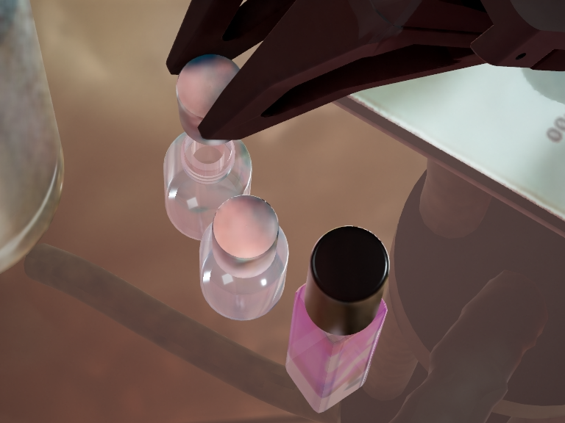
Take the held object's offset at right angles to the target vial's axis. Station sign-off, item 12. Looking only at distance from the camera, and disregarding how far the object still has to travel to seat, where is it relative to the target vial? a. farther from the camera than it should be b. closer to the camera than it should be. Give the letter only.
a
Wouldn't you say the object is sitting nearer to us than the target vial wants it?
No
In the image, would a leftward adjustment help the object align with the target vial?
Yes
